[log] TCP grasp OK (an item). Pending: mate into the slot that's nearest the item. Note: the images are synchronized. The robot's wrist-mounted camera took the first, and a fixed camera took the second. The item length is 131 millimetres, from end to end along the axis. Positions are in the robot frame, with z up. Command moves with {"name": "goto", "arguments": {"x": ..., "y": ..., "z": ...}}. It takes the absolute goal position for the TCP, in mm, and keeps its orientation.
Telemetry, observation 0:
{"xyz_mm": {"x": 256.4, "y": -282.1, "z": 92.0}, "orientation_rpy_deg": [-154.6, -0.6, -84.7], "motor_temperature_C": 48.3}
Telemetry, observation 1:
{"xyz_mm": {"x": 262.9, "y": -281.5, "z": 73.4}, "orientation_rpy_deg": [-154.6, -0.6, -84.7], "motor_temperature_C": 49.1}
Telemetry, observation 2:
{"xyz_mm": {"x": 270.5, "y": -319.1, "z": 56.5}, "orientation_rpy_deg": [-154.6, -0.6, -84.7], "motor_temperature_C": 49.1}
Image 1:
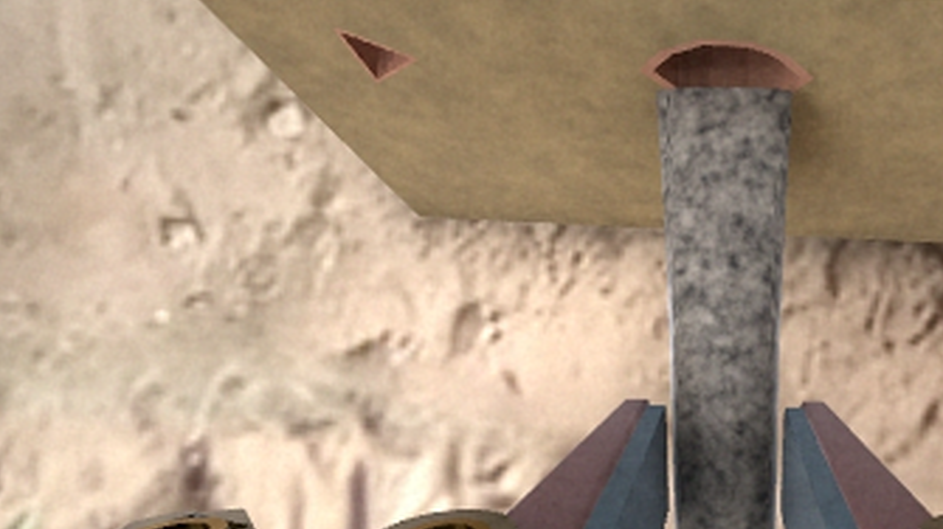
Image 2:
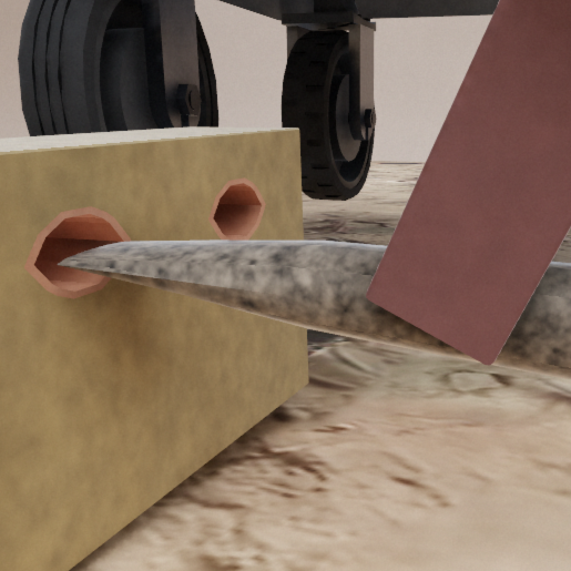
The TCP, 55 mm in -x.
{"name": "goto", "arguments": {"x": 215.5, "y": -319.1, "z": 56.5}}
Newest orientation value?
[-154.6, -0.6, -84.7]
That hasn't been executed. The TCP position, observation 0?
{"x": 256.4, "y": -282.1, "z": 92.0}
